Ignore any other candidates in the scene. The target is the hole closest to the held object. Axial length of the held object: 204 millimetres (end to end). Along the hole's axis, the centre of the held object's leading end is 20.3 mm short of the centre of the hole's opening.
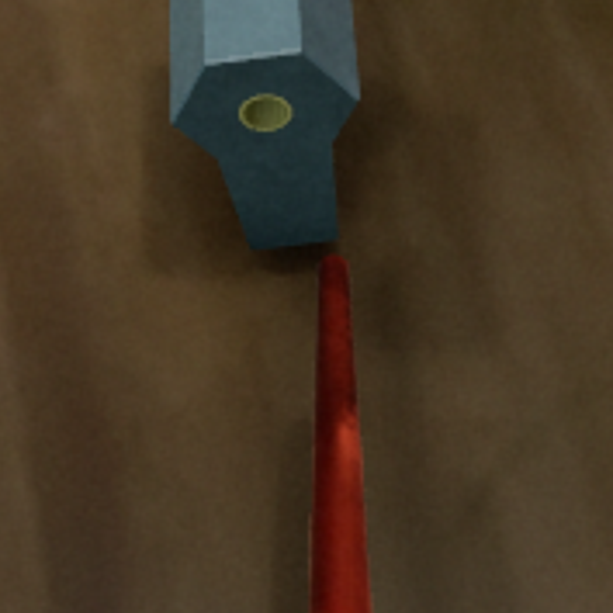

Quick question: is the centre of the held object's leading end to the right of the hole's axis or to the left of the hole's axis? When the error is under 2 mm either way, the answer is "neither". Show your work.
Leading end at (333, 263), hole at (265, 113)
Gap along the axis ≈ 20.3 mm
Pushed straight in, it lands at (323, 122)
Its miss has a component of 57.0 px to the right
Scale that way ≈ 8.75 px/mm
Offset = 57.0 / 8.75 = 6.5 mm
=> right

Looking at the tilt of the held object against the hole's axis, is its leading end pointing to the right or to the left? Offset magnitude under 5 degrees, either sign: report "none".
none

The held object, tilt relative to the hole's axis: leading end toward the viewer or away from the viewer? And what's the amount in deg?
17 degrees away

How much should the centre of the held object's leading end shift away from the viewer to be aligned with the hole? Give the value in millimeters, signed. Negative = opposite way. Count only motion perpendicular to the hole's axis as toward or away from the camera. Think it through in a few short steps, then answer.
Leading end at (333, 263), hole at (265, 113)
Gap along the axis ≈ 20.3 mm
Pushed straight in, it lands at (323, 122)
Its miss has a component of 13.4 px away from the viewer
Scale that way ≈ 5.78 px/mm
Offset = 13.4 / 5.78 = 2.3 mm
=> -2.3
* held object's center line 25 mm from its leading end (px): (333, 411)
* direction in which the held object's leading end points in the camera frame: [-0.03, -0.46, 0.89]
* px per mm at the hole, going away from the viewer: 5.8
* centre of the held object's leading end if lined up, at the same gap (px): (272, 254)
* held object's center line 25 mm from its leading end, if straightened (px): (348, 462)
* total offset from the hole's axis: 6.9 mm
